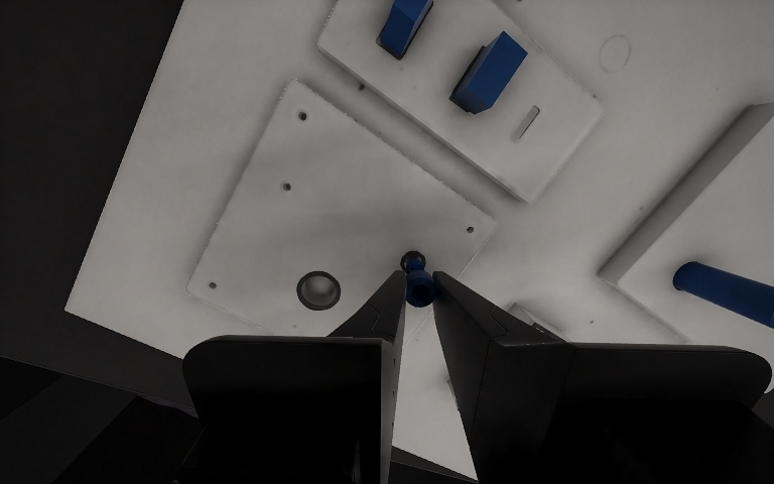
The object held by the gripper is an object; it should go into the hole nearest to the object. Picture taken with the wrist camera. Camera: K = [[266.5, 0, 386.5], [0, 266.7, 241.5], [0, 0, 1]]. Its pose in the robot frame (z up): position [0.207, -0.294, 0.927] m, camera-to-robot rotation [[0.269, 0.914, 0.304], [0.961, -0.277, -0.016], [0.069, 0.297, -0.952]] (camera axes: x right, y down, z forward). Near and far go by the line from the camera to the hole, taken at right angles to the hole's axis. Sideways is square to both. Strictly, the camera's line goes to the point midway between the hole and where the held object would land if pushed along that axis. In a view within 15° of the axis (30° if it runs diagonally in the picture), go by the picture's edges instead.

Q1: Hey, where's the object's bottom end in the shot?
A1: (414, 266)
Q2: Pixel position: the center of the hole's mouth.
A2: (413, 263)
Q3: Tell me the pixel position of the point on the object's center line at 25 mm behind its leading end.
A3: (419, 288)
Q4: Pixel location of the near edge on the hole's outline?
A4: (409, 255)
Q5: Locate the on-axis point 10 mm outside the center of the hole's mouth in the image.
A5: (416, 271)
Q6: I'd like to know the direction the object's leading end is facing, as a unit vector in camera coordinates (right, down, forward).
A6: [0.02, -0.27, 0.96]
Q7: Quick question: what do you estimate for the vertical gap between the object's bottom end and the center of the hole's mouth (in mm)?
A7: 3.2 mm
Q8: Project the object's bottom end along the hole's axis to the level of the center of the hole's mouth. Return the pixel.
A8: (413, 263)
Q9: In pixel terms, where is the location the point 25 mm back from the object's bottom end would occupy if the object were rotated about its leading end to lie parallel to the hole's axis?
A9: (424, 290)
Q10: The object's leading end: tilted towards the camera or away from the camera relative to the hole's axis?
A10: Away
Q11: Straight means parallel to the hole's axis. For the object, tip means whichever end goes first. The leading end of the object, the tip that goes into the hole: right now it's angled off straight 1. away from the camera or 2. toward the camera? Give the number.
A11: 1
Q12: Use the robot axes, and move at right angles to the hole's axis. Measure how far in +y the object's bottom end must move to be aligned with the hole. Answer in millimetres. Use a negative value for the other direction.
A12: 0.1
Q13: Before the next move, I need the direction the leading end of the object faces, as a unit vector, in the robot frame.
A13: [0.05, 0.08, -1.00]
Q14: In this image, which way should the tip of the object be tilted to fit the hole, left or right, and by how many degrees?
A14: Left, 4 degrees
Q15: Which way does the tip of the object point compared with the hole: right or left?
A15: Right
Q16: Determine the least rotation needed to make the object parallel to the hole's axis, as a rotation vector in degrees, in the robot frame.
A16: [-4, 3, 0]
